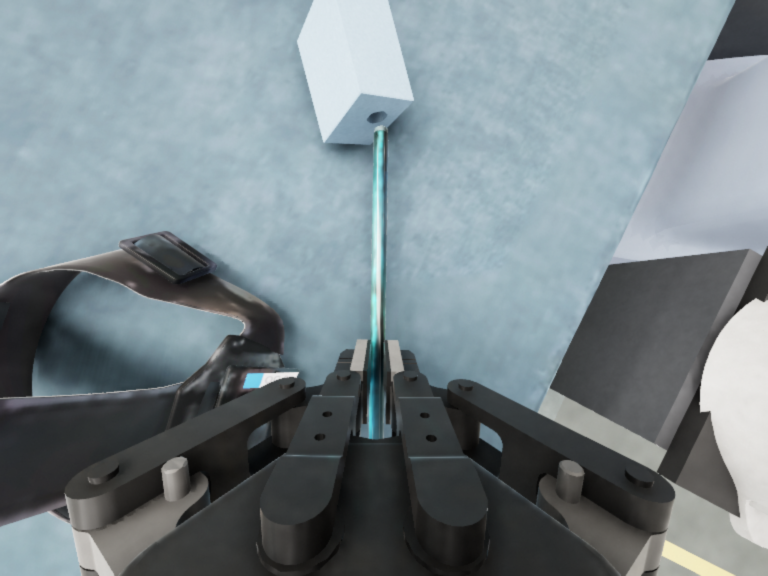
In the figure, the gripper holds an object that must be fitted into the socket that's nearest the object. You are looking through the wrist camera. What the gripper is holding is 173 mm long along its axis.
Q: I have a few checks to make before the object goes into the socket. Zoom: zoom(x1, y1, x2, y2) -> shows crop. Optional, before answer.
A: zoom(300, 80, 440, 220)
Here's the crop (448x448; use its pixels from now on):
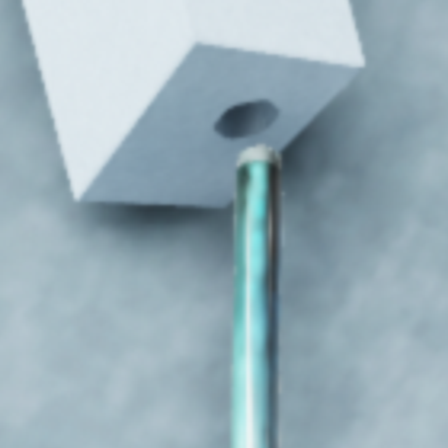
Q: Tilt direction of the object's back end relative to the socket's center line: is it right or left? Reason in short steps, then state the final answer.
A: Leading end at [259, 153]
30 mm back along its center line: [256, 346]
If it were straight, that would be at [308, 340]
The difference has a component of 51.5 px left
At about 6.48 px/mm, that's 51.5 / 6.48 = 7.9 mm
Its back end leans asin(7.9 / 30) = 15° that way, so its leading end points right
So: Left
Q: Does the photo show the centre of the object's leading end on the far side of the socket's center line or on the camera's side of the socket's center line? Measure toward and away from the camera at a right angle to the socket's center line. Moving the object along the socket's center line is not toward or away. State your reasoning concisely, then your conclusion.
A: Leading end at [259, 153], socket at [246, 120]
Gap along the axis ≈ 8.5 mm
Pushed straight in, it lands at [245, 100]
Its miss has a component of 18.7 px towards the camera
Scale that way ≈ 3.32 px/mm
Offset = 18.7 / 3.32 = 5.6 mm
So: Camera's side
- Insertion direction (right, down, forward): [-0.25, -0.97, 0.00]
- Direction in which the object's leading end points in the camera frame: [0.02, -1.00, 0.01]
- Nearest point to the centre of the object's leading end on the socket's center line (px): [260, 171]
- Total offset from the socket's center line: 5.7 mm
